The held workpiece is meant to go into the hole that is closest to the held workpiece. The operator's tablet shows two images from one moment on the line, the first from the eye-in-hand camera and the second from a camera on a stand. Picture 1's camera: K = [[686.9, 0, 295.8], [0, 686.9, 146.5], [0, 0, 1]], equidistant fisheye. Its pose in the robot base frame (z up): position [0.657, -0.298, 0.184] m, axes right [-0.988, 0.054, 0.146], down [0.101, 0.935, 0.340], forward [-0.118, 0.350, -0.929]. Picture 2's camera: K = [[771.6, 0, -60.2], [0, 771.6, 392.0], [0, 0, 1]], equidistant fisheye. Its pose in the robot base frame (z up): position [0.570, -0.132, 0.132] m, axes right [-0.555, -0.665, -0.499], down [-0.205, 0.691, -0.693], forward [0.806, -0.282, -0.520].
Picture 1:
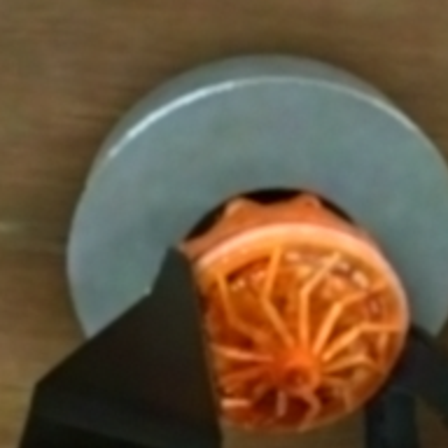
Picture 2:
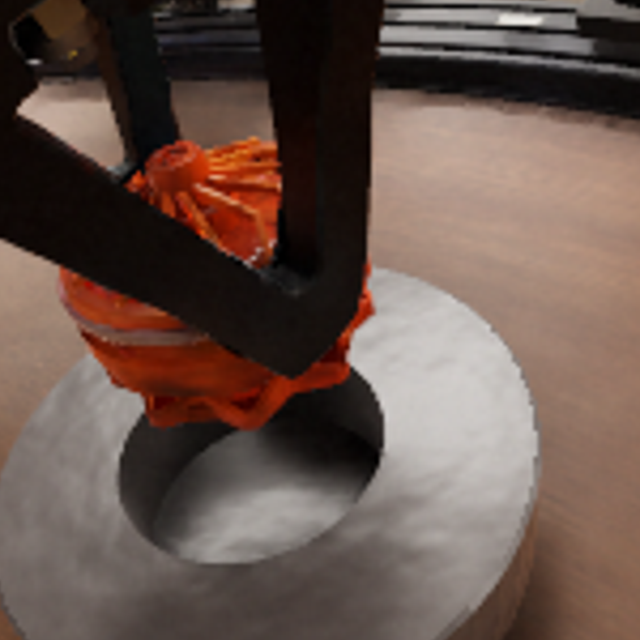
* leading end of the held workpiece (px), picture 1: [275, 286]
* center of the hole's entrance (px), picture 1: [273, 278]
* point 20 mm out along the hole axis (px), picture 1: [283, 319]
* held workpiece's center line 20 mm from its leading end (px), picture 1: [286, 333]
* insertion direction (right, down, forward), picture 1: [-0.15, -0.34, 0.93]
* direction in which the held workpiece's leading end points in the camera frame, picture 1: [-0.15, -0.32, 0.94]
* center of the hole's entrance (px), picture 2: [246, 443]
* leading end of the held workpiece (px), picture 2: [239, 332]
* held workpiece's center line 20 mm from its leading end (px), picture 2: [206, 240]
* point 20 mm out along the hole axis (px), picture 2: [217, 366]
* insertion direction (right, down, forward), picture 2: [0.50, 0.69, 0.52]
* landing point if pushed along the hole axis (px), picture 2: [265, 406]
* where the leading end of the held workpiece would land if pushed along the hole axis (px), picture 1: [266, 248]
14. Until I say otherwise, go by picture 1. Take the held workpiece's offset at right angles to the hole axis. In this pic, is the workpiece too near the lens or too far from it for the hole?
Too near
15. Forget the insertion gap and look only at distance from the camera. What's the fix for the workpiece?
Move it away from the camera.
